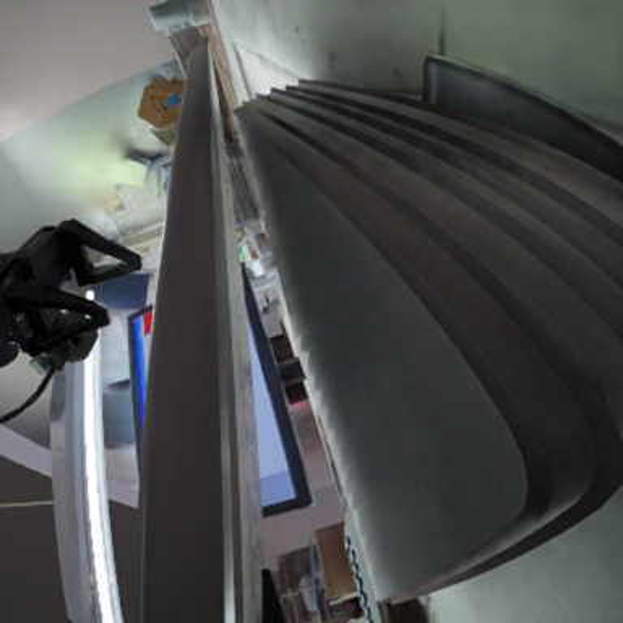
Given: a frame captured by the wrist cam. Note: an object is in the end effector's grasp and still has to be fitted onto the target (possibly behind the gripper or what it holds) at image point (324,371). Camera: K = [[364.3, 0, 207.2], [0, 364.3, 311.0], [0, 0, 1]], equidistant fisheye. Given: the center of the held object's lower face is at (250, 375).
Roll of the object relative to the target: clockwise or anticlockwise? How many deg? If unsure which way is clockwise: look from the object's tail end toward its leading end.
clockwise, 12°

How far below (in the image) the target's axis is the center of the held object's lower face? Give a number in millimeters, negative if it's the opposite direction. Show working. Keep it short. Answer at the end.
Leading end at (250, 375), target at (324, 371)
Gap along the axis ≈ 32.8 mm
Pushed straight on, it lands at (324, 351)
Its miss has a component of 18.2 px toward the top of the picture
Scale that way ≈ 2.21 px/mm
Offset = 18.2 / 2.21 = 8.2 mm
=> -8.2

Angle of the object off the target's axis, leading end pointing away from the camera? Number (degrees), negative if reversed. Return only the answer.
4

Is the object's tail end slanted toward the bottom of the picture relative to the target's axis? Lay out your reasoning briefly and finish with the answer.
Leading end at (250, 375)
10 mm back along its center line: (227, 377)
If it were straight, that would be at (228, 381)
The difference has a component of 4.6 px toward the top of the picture
At about 2.34 px/mm, that's 4.6 / 2.34 = 2.0 mm
Its tail end leans asin(2.0 / 10) = 12° that way, so its leading end points toward the bottom of the picture
=> no
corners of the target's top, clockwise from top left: (228, 109), (559, 503), (376, 605), (298, 356)
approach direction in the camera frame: [0.94, -0.30, -0.13]
